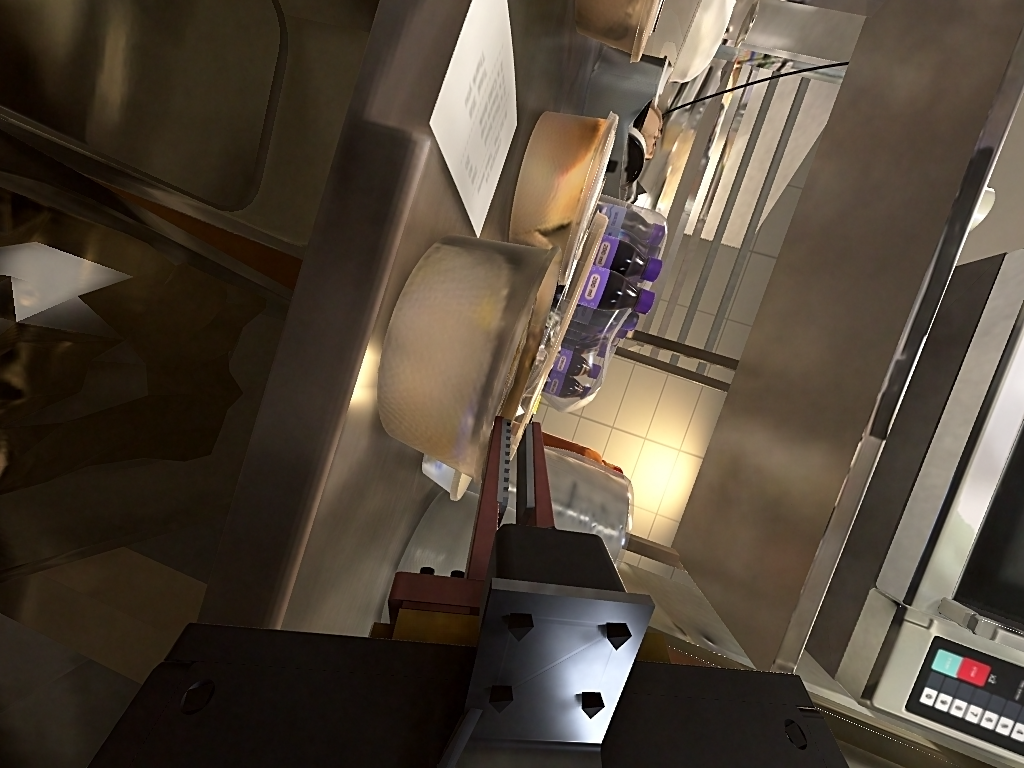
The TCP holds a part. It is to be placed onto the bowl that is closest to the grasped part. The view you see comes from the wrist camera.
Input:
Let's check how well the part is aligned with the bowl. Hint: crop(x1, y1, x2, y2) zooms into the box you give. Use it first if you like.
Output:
crop(280, 90, 790, 600)
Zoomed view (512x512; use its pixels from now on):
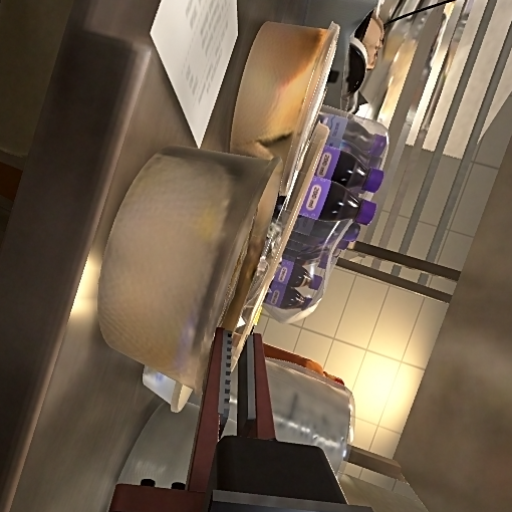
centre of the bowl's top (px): (244, 281)
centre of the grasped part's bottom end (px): (267, 254)
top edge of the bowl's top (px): (283, 164)
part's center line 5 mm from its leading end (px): (275, 257)
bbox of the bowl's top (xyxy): [200, 158, 283, 398]
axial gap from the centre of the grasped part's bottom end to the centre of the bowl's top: 7.7 mm
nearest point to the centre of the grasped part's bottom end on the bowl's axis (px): (257, 285)
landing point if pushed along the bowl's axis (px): (255, 250)
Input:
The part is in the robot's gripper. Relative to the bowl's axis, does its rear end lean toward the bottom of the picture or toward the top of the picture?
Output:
down
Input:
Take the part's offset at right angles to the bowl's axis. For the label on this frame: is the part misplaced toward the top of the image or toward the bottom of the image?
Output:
Top
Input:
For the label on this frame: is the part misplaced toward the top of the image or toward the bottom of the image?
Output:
Top
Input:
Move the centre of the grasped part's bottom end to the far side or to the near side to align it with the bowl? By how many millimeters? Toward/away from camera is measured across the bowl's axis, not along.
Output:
Hard to tell from this view: probably between 11.0 mm to the near side and 16.0 mm to the far side. I'd look again from closer, or from another side.
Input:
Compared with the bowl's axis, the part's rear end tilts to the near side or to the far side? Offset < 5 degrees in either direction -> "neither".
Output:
neither
